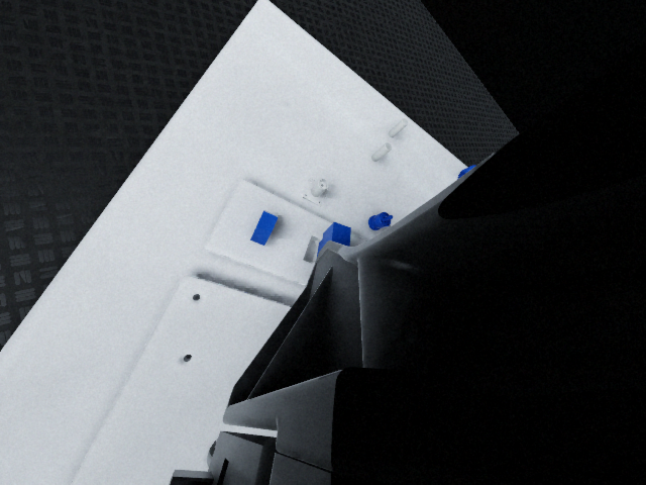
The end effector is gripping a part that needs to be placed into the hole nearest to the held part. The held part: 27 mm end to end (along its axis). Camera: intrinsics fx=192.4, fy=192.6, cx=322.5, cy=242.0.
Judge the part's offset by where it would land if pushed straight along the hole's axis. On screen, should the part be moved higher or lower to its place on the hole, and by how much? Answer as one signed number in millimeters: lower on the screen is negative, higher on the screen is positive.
+5.0 mm
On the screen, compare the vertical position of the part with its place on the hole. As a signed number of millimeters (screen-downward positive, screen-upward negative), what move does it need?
-5.0 mm
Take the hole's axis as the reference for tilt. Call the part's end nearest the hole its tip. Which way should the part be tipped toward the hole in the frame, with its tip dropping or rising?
rising
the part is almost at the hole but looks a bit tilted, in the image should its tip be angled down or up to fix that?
its tip should be angled up.
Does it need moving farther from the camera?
No.
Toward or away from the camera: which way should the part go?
Toward the camera
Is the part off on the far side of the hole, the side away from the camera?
Yes
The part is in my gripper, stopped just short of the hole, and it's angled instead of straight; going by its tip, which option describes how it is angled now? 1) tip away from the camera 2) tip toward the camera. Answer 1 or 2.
2
